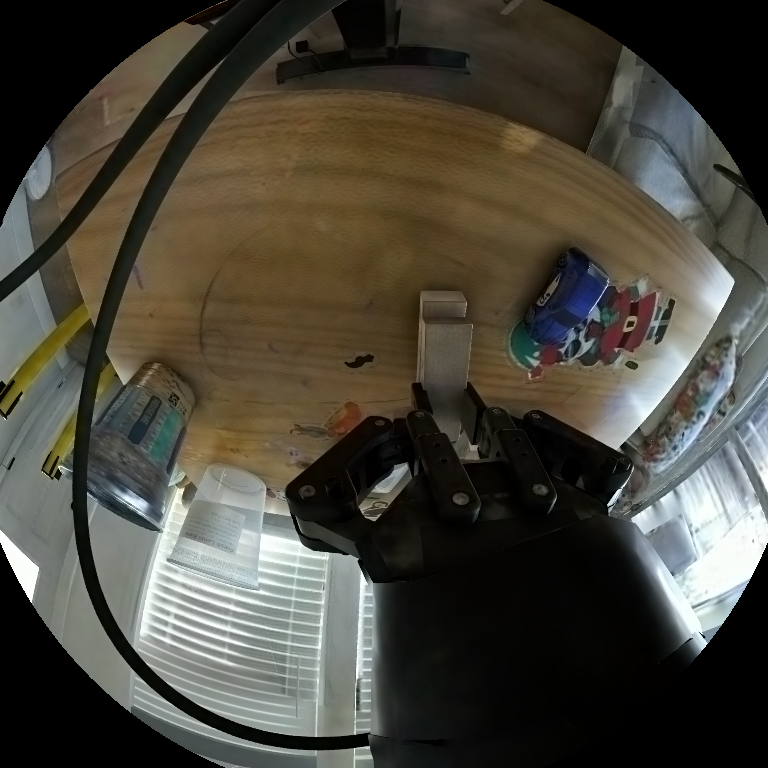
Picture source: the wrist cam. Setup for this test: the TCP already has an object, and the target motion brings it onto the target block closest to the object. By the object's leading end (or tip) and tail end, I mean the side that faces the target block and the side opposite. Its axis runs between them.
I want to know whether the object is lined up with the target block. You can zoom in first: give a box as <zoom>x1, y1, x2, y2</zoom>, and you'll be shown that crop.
<zoom>360, 260, 570, 470</zoom>
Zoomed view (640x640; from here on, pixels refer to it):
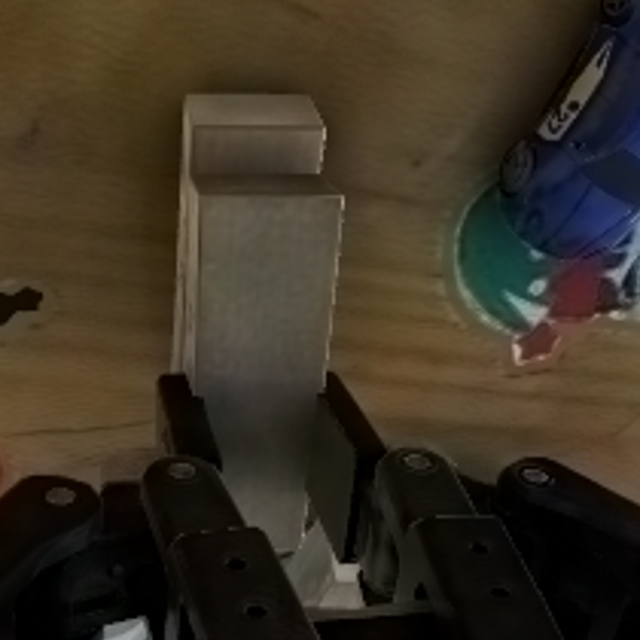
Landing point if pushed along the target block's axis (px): (236, 316)
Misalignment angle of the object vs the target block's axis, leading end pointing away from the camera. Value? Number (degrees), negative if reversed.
14.2
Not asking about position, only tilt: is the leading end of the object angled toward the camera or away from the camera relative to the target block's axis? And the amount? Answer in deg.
Away, 14.2°
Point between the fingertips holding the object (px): (244, 416)
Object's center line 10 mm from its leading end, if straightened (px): (252, 394)
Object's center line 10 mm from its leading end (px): (255, 383)
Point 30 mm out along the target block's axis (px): (266, 397)
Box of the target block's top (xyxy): [173, 124, 329, 423]
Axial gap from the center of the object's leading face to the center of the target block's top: 13 mm
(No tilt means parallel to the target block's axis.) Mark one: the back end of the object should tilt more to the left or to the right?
left
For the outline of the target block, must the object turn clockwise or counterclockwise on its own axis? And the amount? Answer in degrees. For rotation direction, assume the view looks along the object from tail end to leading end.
Counterclockwise, 0.4°
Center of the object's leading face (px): (245, 358)
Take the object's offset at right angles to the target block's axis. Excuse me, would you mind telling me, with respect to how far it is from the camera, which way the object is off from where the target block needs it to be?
Too far from the camera
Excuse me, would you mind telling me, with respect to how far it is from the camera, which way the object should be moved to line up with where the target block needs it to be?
Nearer the camera
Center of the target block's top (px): (243, 292)
